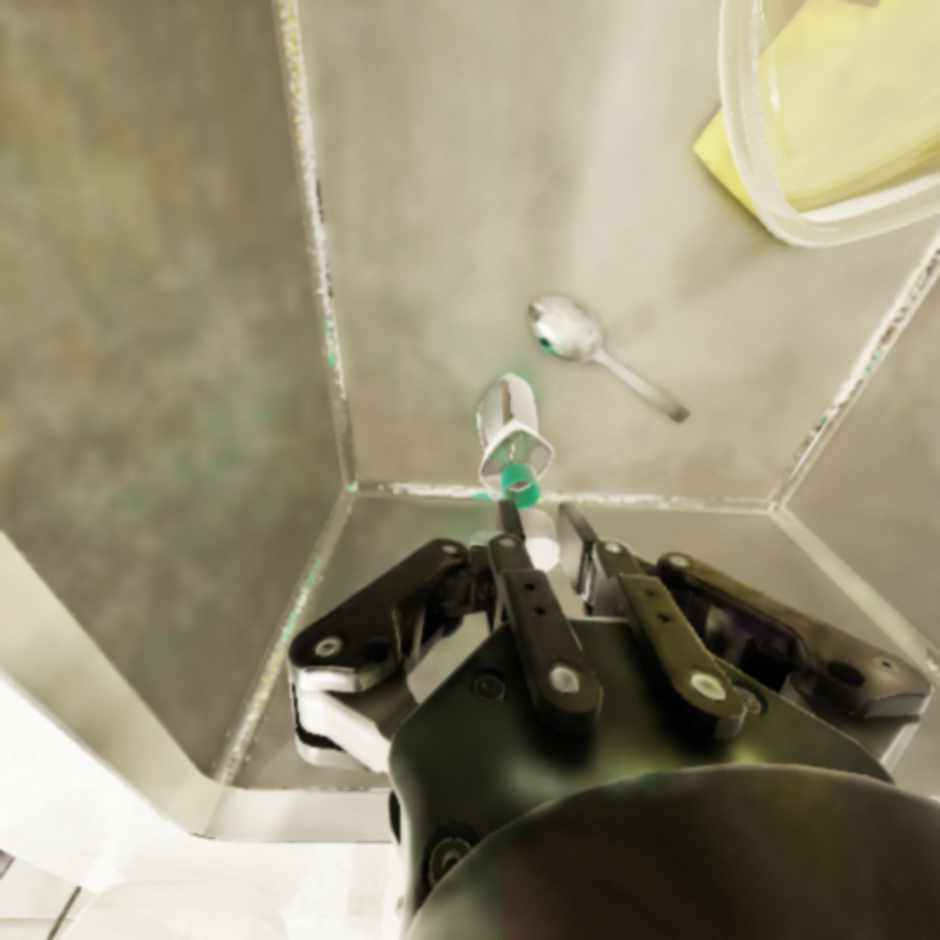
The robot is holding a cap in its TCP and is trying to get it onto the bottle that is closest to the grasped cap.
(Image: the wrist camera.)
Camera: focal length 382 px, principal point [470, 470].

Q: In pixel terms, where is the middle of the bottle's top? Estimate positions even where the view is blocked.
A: [521, 494]

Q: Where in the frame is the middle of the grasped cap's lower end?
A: [527, 527]

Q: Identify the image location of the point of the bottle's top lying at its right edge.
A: [540, 491]

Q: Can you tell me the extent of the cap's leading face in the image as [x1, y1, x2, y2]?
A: [503, 508, 553, 546]

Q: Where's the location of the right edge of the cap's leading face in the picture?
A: [553, 523]

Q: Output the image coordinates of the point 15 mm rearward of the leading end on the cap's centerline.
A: [533, 551]

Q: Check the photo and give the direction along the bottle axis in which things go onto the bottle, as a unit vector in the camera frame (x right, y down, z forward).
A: [-0.01, -0.56, 0.83]

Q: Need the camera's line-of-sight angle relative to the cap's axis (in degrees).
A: 44 degrees

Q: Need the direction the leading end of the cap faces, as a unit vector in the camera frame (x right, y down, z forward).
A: [-0.03, -0.56, 0.83]

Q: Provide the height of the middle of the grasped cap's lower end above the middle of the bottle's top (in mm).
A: 29.5 mm

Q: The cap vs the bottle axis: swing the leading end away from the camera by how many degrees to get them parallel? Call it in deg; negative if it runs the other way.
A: 1

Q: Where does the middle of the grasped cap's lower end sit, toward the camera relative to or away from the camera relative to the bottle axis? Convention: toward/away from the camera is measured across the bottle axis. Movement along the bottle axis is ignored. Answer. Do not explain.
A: toward

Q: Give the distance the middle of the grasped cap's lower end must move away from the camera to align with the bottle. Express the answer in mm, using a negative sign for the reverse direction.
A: 3.2
